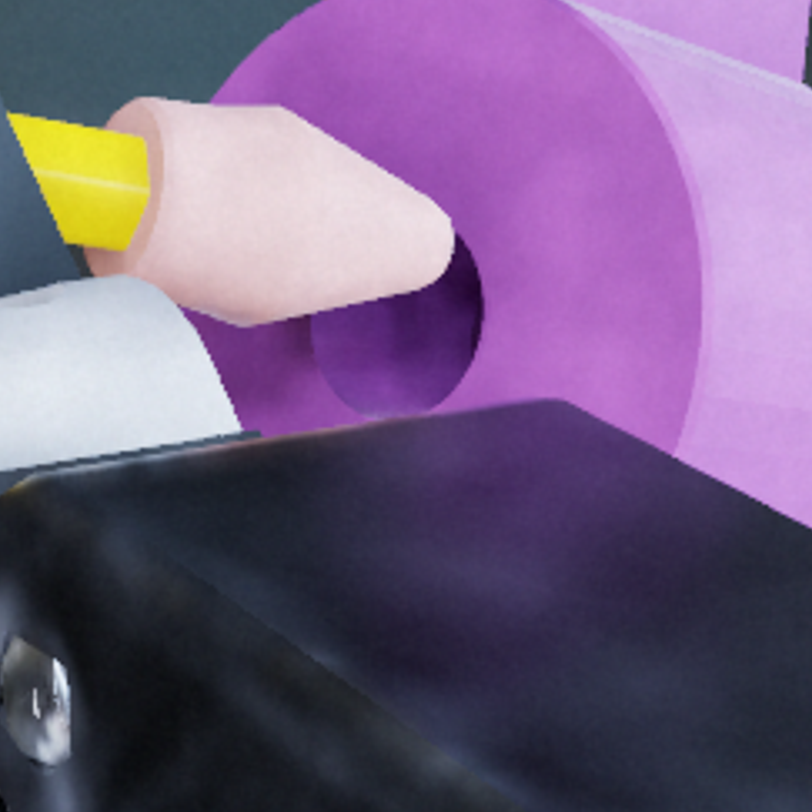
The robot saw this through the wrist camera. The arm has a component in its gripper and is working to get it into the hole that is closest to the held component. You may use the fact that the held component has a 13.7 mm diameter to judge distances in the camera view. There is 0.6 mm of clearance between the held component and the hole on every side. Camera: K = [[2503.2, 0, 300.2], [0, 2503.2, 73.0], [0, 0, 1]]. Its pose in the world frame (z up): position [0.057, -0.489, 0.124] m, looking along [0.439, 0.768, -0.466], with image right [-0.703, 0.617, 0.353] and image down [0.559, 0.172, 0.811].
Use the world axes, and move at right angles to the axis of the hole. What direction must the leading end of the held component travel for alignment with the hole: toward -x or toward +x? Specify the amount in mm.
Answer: 10.2 mm +x
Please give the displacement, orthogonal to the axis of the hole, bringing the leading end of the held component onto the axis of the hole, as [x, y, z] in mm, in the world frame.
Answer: [10.2, 0.0, -2.2]
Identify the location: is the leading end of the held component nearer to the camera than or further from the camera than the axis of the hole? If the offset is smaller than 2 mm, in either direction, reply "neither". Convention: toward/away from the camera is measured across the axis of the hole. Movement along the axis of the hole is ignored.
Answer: nearer
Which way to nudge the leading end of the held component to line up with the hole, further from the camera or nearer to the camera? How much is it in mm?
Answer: 9.3 mm further
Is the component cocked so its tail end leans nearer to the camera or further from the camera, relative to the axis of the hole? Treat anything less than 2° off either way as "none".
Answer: further
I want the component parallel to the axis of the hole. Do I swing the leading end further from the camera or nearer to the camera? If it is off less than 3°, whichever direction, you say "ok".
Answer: further
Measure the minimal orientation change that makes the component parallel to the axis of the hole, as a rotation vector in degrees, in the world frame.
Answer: [-13, 0, -17]
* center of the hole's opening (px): [394, 313]
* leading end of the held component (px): [431, 245]
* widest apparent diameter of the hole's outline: 215 px
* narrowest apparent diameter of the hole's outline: 171 px
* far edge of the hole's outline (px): [312, 297]
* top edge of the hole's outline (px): [413, 208]
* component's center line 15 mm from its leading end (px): [227, 210]
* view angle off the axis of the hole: 37°
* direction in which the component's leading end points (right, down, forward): [0.86, 0.17, 0.48]
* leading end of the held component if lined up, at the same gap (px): [306, 299]
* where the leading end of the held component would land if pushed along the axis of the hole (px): [517, 262]
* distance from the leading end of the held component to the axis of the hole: 10.5 mm
